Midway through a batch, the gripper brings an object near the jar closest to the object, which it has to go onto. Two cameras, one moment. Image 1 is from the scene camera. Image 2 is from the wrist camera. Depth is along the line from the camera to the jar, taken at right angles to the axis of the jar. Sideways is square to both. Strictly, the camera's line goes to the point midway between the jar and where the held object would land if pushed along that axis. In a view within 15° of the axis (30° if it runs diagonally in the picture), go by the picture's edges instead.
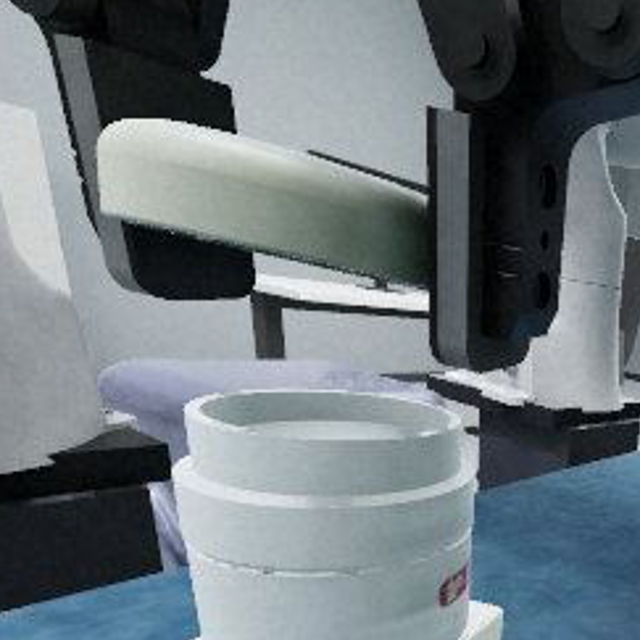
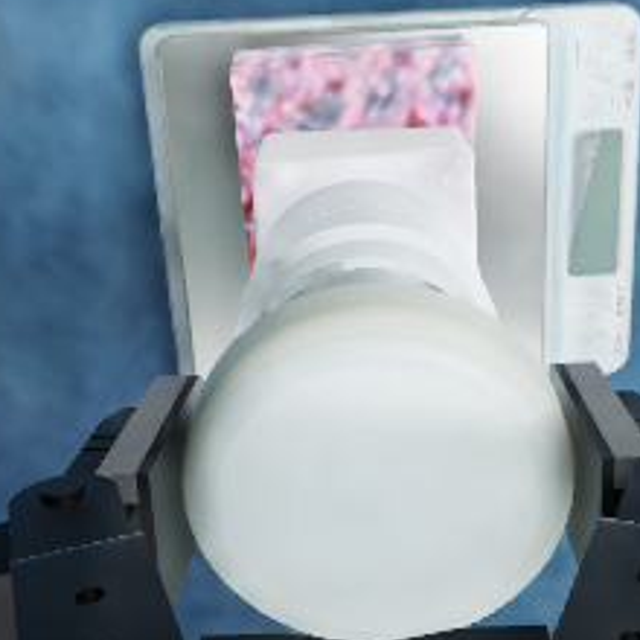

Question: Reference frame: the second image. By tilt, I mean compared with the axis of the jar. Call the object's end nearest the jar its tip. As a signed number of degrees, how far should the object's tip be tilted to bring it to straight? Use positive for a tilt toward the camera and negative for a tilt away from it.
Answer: -5°
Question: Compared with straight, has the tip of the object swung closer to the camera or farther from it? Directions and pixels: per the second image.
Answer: closer
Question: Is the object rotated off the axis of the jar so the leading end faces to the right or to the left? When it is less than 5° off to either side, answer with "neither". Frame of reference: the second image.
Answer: neither
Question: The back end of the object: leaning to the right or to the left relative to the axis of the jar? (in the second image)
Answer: Left
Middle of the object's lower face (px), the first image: (325, 266)
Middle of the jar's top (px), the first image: (337, 411)
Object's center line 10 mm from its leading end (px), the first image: (327, 206)
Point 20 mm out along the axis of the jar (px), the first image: (330, 303)
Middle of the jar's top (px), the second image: (369, 377)
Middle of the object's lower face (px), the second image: (377, 449)
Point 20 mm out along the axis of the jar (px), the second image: (374, 431)
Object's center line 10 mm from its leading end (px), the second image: (378, 489)
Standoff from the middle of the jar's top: 26.2 mm
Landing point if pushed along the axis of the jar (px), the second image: (371, 375)
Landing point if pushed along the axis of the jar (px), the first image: (334, 411)
